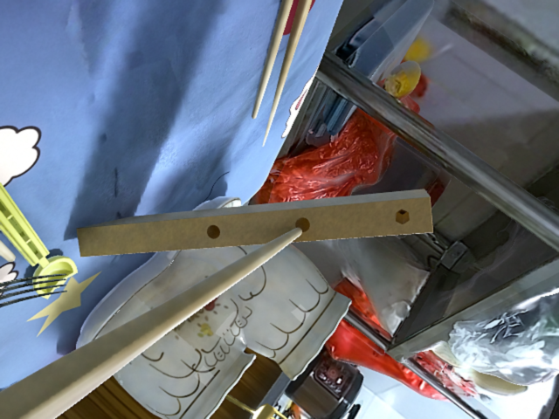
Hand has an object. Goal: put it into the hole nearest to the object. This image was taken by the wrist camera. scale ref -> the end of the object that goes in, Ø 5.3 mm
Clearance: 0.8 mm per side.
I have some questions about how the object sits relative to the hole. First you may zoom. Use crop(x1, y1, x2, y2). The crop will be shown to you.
crop(260, 180, 360, 280)
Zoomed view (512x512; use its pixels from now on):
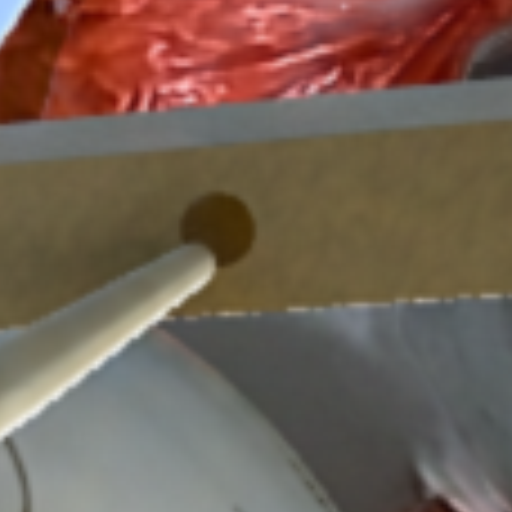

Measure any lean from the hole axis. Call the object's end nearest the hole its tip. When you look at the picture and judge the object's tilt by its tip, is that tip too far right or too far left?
The tip is too far right.

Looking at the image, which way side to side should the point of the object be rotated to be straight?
Left

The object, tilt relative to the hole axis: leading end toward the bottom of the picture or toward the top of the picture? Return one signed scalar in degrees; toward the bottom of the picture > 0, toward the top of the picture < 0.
-1

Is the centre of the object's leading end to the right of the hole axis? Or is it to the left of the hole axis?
Left

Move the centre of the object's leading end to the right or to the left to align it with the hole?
Right

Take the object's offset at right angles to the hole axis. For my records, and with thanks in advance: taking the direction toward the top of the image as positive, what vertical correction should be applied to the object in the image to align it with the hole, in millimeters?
+3.0 mm

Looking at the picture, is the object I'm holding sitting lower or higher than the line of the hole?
lower
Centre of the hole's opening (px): (217, 229)
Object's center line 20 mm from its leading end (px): (135, 301)
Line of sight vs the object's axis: 18°

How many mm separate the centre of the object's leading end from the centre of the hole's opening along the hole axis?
Unclear when looking along the axis: probably 0 to 20 mm. A look from the side would settle it.
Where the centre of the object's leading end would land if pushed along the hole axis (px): (199, 260)
